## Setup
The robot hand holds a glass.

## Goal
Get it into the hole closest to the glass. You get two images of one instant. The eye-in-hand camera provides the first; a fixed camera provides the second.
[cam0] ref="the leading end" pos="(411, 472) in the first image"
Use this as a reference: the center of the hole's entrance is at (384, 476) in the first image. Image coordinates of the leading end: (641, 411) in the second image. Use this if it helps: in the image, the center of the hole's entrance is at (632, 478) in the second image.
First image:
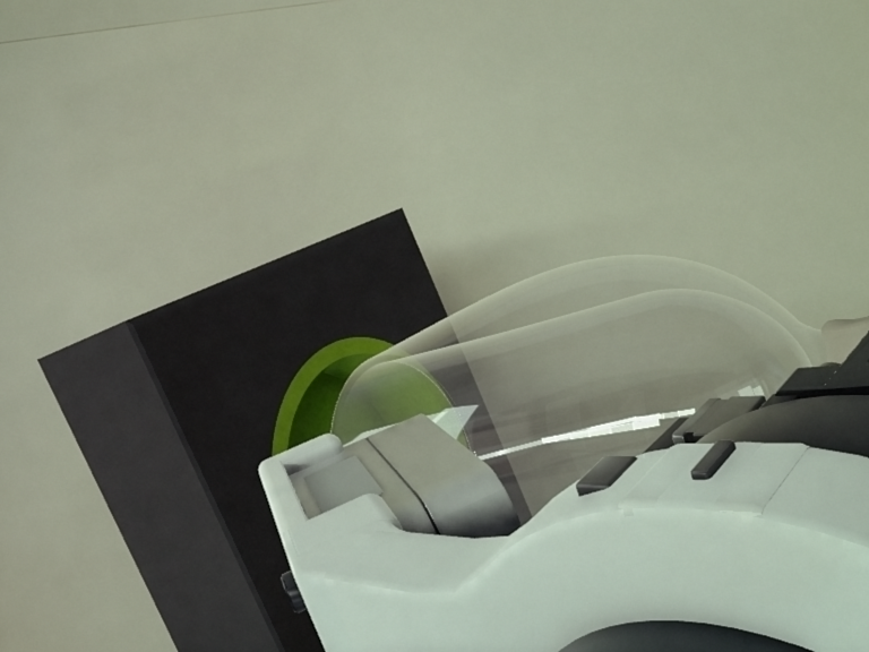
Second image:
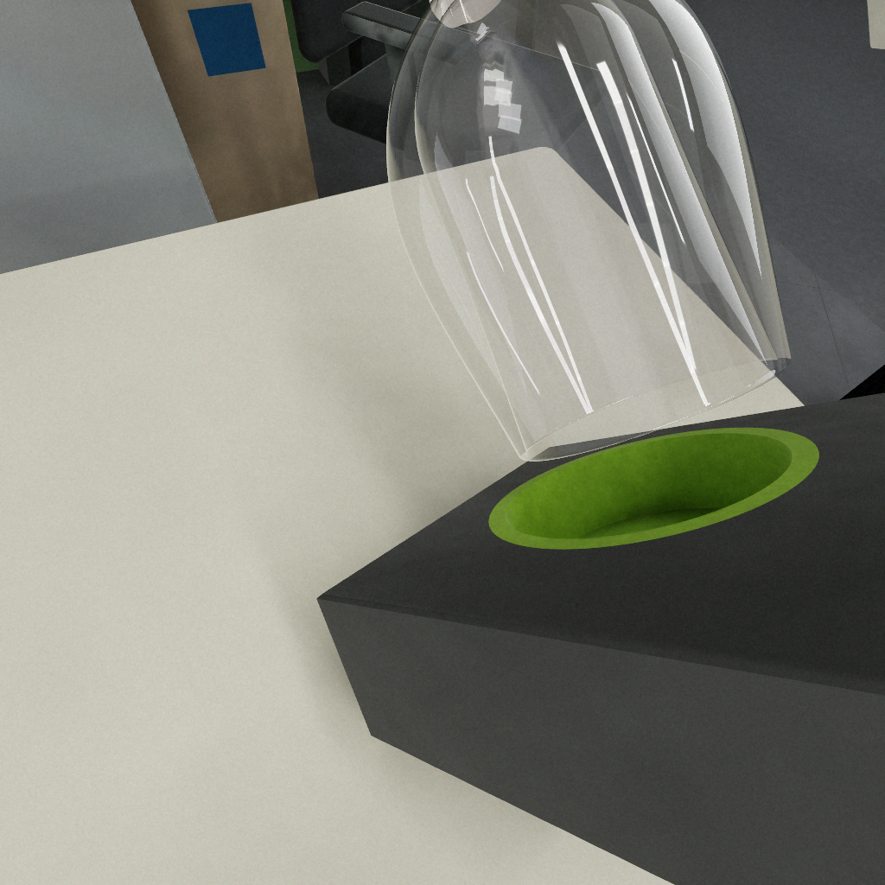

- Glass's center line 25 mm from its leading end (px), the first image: (499, 451)
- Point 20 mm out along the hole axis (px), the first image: (443, 465)
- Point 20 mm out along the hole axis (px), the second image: (608, 400)
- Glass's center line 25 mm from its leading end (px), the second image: (598, 306)
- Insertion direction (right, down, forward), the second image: [0.33, 0.94, 0.12]
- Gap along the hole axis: 16.4 mm
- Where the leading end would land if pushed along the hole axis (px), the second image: (661, 479)
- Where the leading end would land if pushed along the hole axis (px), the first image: (362, 482)
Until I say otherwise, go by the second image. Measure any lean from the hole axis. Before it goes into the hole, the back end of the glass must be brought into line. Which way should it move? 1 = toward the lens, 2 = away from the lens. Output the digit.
1
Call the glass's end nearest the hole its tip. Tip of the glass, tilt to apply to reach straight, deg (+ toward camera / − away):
-2°
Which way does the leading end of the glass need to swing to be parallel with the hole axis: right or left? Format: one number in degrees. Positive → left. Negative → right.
5
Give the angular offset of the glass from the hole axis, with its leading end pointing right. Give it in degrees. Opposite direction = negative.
5
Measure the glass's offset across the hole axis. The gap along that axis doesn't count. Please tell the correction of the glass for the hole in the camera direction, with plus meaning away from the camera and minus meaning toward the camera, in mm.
+5.5 mm
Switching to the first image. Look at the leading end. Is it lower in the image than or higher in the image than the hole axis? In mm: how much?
0.3 mm lower
